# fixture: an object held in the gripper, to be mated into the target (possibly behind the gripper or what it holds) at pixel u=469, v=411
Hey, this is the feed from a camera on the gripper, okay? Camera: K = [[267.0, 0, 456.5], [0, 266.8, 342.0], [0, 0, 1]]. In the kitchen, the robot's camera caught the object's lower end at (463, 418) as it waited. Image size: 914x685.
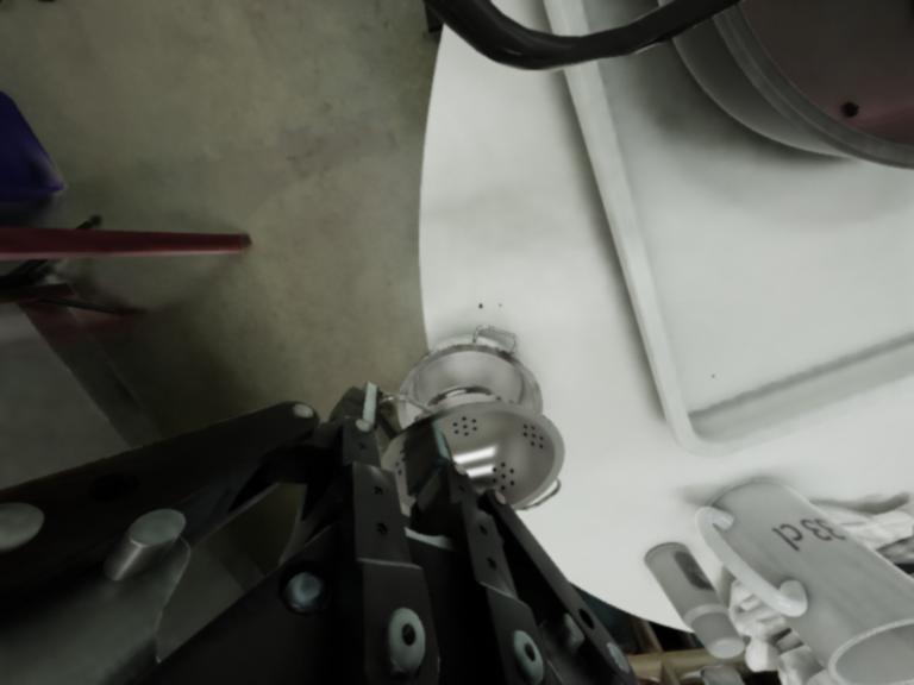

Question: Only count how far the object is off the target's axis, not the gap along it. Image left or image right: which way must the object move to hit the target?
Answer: Image right
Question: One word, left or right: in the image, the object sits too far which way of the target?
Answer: left
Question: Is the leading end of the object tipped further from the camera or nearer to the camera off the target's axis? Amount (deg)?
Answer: 10° nearer
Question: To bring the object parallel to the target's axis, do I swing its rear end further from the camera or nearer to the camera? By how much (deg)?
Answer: 10° nearer
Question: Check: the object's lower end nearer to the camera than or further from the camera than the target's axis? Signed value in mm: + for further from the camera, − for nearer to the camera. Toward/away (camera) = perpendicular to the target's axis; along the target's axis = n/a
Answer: 0.0
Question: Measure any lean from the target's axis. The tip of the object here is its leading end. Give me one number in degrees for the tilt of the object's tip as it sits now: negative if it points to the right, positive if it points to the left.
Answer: +8°
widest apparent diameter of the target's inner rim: 131 px
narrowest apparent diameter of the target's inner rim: 111 px
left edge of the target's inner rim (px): (404, 412)
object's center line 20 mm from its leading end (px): (468, 442)
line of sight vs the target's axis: 34°
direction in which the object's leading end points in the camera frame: [-0.12, -0.49, 0.87]
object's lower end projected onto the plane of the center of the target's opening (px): (463, 411)
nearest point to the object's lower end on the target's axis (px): (469, 418)
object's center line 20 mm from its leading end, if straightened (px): (463, 439)
